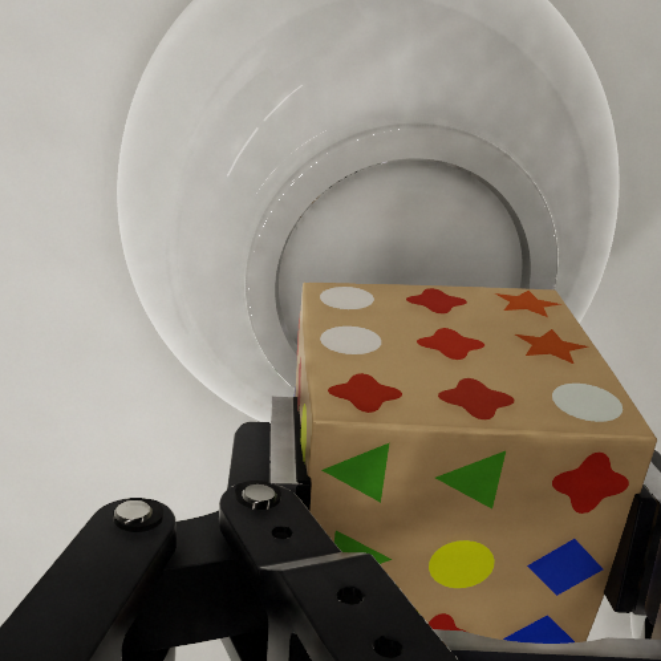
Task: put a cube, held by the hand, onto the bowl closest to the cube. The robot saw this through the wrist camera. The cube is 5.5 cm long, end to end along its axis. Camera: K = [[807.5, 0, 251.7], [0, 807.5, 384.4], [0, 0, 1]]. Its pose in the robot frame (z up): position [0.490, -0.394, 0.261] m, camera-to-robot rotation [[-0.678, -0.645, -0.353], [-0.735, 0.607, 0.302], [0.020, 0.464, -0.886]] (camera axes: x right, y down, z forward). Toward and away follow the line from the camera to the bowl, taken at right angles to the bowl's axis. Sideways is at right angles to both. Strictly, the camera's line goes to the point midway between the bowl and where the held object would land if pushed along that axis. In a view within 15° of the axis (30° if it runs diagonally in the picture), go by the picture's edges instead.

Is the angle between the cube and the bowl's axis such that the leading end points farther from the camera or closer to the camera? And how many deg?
closer, 2°
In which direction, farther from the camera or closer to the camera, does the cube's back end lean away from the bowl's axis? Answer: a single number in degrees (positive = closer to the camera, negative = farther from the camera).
-2
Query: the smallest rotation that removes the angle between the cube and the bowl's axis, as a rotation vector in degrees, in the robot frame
[5, 1, 0]
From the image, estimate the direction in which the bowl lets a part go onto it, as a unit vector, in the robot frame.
[0.00, 0.00, -1.00]
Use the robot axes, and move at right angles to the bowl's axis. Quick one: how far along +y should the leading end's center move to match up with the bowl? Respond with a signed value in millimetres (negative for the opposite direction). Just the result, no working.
-12
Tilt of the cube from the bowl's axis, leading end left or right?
right
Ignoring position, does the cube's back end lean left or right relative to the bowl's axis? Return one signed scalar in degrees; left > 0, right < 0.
4
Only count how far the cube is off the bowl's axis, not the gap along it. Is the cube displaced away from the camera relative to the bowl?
Yes
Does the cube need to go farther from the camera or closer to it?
Closer to the camera, by 17 mm.
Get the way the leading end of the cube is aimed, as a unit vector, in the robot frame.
[0.02, -0.08, -1.00]
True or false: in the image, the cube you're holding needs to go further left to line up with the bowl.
False
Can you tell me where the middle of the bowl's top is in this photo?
[400, 283]
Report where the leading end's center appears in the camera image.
[413, 391]
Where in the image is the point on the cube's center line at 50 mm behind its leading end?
[453, 544]
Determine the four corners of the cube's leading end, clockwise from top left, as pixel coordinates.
[301, 279], [557, 286], [509, 488], [290, 481]
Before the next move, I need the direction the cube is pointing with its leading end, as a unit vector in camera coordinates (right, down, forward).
[0.03, -0.52, 0.85]
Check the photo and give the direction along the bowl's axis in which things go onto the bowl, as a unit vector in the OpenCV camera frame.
[-0.02, -0.46, 0.89]
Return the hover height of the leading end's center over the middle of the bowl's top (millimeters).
20 mm
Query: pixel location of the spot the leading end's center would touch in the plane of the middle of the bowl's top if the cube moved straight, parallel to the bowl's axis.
[397, 353]
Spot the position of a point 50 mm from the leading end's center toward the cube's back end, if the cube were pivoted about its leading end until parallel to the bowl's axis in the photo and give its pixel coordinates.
[470, 528]
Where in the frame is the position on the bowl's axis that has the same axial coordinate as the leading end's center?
[417, 316]
